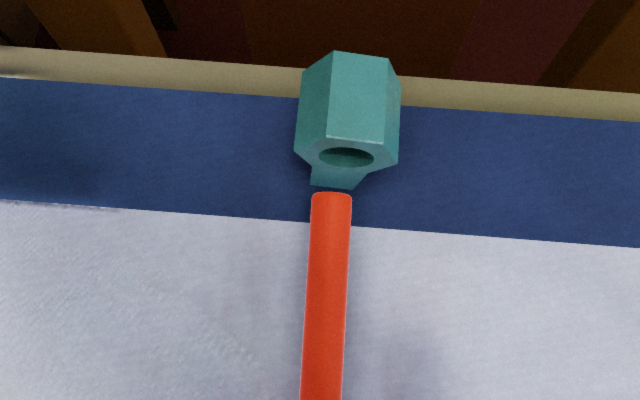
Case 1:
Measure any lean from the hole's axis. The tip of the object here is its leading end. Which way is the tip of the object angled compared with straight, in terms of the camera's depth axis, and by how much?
Toward the camera, 5°
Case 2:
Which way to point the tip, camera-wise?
Away from the camera.
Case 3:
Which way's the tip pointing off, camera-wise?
Toward the camera.
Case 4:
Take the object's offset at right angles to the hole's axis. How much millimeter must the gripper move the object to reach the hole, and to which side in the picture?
3 mm to the right
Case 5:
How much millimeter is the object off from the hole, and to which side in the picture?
3 mm to the left
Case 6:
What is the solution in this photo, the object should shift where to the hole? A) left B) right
B
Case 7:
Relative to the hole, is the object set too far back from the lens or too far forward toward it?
Too far back from the lens, 5 mm.
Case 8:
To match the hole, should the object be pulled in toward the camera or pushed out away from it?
Pulled in
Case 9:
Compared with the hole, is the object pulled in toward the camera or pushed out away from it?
Pushed out
